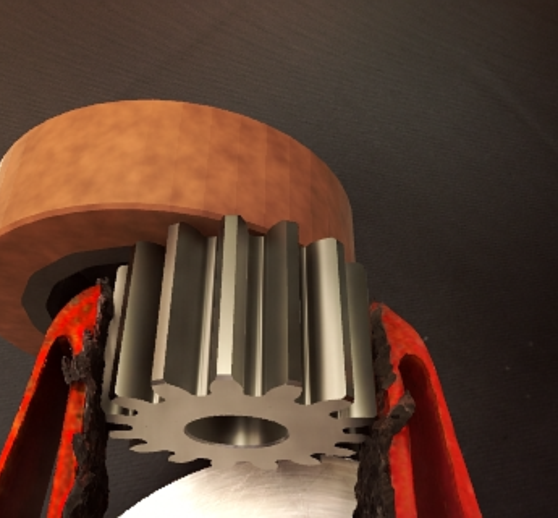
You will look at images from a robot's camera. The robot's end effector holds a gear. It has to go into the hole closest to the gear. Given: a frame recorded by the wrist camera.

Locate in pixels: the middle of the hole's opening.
[163, 322]

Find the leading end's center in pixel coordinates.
[241, 287]

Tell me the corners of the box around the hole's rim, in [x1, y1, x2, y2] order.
[45, 261, 279, 367]

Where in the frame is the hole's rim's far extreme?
[164, 367]

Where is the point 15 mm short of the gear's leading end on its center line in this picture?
[238, 369]

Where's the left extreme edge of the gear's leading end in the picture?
[117, 278]

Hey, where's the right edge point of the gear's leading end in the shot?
[363, 297]

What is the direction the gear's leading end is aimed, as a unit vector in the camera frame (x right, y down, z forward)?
[0.04, -0.84, 0.54]

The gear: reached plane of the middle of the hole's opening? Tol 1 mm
yes

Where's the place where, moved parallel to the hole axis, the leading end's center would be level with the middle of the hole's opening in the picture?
[241, 285]

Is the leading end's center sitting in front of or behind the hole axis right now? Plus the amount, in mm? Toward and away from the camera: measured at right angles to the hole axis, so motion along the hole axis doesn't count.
in front, 17.2 mm

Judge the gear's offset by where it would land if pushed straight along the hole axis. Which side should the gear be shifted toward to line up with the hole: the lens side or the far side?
the far side

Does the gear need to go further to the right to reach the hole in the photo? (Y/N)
N

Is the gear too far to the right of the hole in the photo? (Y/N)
Y

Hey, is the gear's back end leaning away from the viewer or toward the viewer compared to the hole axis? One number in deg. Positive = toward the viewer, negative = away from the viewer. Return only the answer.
0
